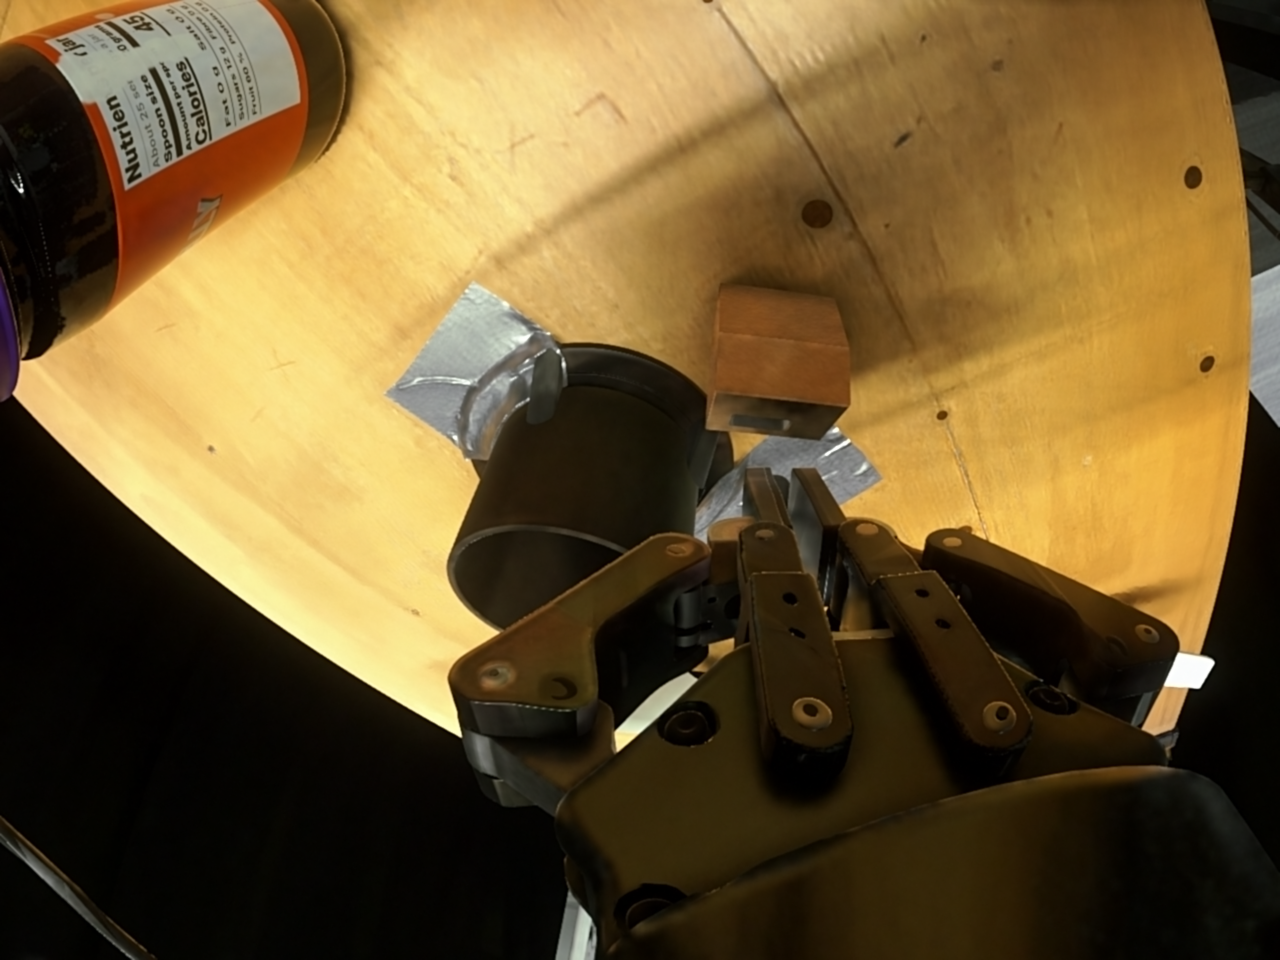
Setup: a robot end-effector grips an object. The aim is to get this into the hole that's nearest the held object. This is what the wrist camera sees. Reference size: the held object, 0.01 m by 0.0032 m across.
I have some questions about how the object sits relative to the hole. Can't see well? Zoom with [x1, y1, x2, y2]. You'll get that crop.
[700, 380, 870, 550]
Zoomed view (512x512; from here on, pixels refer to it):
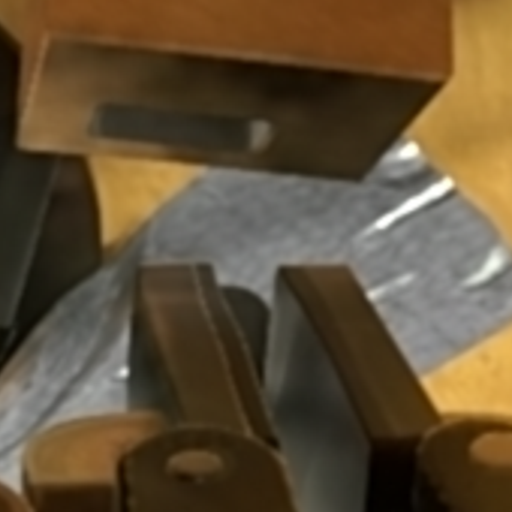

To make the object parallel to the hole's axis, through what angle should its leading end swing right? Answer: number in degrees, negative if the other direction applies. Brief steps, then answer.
Leading end at (222, 288)
10 mm back along its center line: (226, 389)
If it were straight, that would be at (217, 389)
The difference has a component of 9.5 px right
At about 10.41 px/mm, that's 9.5 / 10.41 = 0.9 mm
Its back end leans asin(0.9 / 10) = 5° that way, so its leading end points left
Answer: 5

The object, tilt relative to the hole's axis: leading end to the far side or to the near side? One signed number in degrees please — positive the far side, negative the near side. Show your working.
If it were straight, the object would be seen about 75° from end-on
It's seen about 74° from end-on
Its back end leans 75 - 74 = 1° to the near side, so its leading end points to the far side
Answer: 1

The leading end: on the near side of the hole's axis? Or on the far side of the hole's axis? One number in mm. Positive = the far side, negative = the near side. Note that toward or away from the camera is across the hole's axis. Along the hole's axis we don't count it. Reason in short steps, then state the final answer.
Leading end at (222, 288), hole at (181, 129)
Gap along the axis ≈ 14.0 mm
Pushed straight in, it lands at (227, 150)
Its miss has a component of 19.3 px to the far side
Scale that way ≈ 3.38 px/mm
Offset = 19.3 / 3.38 = 5.7 mm
Answer: 5.7

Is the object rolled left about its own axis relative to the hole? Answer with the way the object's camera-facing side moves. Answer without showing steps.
No
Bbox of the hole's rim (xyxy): [93, 105, 272, 152]
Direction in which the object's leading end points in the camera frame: [0.01, -0.96, 0.27]
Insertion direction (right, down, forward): [0.10, -0.97, 0.23]
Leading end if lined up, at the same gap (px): (175, 270)
